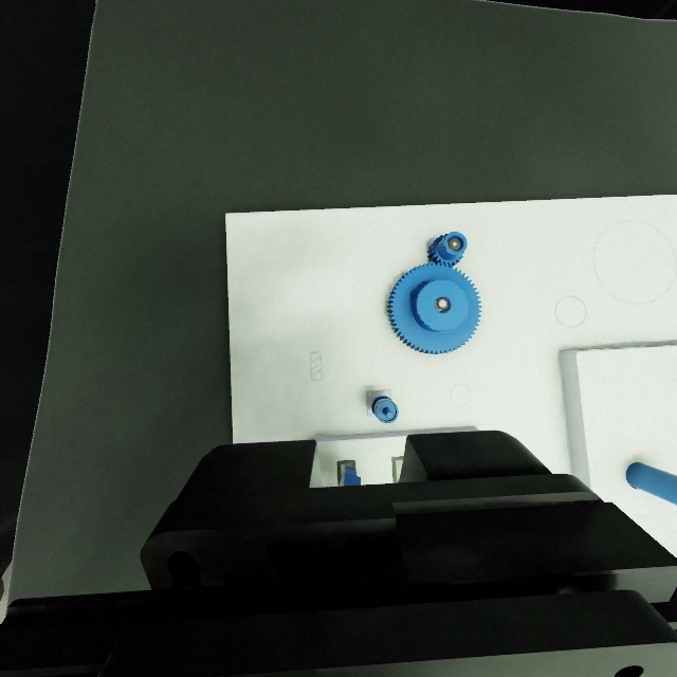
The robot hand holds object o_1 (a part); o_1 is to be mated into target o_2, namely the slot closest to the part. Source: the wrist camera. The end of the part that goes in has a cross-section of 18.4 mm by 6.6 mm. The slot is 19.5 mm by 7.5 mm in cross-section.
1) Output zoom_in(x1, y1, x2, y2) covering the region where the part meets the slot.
zoom_in(290, 420, 400, 530)
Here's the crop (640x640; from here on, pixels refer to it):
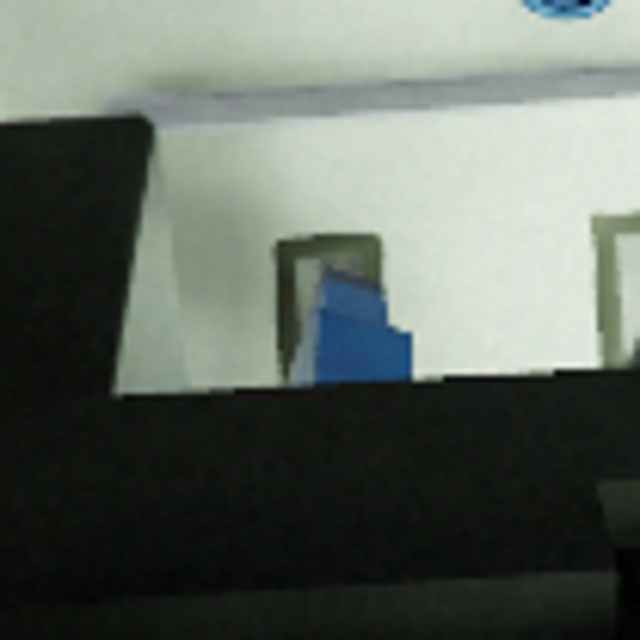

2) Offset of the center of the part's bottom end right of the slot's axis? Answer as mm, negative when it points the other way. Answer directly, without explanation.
-0.8

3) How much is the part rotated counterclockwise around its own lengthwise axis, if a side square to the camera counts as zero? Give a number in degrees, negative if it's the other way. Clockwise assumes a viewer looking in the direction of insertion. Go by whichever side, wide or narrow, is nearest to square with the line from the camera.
-21

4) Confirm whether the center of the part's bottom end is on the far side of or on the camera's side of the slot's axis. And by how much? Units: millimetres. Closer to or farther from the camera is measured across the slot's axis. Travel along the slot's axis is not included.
Camera's side, 4.9 mm

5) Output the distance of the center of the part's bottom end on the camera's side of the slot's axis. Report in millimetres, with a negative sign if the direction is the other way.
4.9

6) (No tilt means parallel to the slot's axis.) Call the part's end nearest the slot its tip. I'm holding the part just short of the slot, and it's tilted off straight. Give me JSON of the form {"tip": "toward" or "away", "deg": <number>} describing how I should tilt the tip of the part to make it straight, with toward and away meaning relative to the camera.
{"tip": "away", "deg": 8}

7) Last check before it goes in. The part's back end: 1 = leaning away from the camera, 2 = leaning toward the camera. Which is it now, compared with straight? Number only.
1

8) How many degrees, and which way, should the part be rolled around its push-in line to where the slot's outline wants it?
20° counterclockwise.

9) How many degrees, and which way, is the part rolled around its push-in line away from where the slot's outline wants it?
20° clockwise.
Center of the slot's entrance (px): (334, 347)
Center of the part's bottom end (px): (327, 355)
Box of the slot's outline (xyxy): [295, 255, 373, 440]
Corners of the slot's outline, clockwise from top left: (295, 259), (362, 255), (373, 435), (305, 440)
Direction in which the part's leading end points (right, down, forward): [-0.02, -0.09, 1.00]
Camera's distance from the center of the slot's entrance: 19.1 cm
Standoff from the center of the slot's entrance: 11.8 mm
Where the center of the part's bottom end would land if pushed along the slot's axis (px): (321, 303)
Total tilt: 9 degrees
